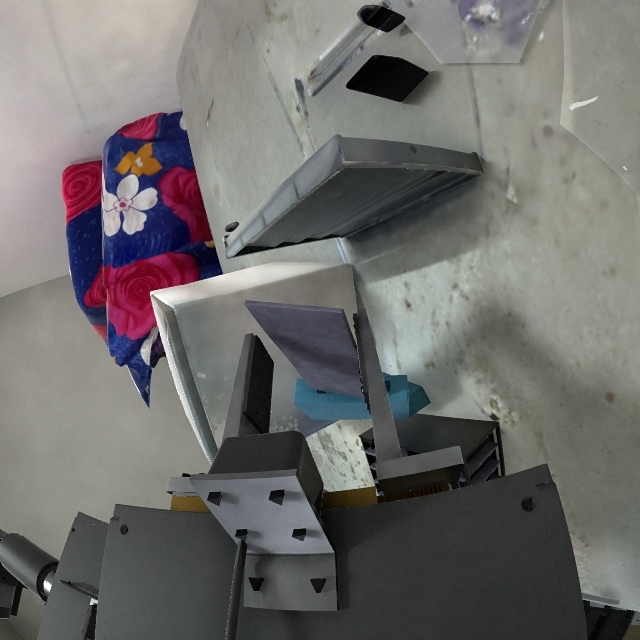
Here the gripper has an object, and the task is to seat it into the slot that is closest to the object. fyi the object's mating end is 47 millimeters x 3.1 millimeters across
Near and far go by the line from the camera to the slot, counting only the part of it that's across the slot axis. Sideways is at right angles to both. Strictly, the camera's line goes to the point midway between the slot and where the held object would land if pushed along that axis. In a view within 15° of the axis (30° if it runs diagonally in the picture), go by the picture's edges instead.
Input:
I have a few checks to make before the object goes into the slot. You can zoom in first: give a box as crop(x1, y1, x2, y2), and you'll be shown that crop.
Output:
crop(270, 240, 450, 420)
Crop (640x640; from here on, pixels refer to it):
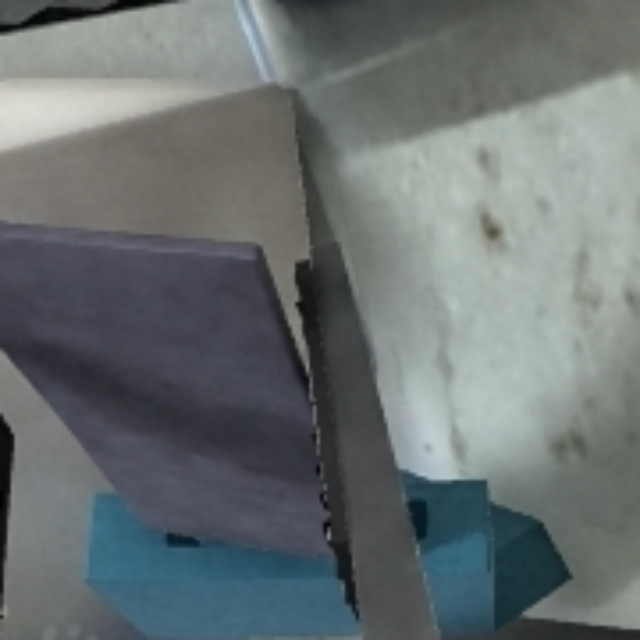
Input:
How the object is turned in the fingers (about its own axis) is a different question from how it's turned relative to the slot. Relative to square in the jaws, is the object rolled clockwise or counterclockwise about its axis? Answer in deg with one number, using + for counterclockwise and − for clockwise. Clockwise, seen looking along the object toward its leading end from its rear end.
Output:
-21
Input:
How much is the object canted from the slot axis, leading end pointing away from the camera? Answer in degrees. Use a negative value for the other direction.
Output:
-1
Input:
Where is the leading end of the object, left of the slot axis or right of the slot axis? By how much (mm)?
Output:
left, 8.1 mm
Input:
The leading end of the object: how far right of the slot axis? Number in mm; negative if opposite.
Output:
-8.1
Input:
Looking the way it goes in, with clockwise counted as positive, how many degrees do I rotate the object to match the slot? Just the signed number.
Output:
-11
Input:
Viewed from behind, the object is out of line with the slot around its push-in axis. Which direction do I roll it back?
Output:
Counterclockwise
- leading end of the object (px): [257, 542]
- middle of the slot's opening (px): [294, 524]
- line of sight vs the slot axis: 22 degrees
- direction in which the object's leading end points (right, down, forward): [0.26, 0.52, 0.81]
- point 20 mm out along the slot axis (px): [275, 487]
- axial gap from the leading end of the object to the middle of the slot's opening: 1.6 mm
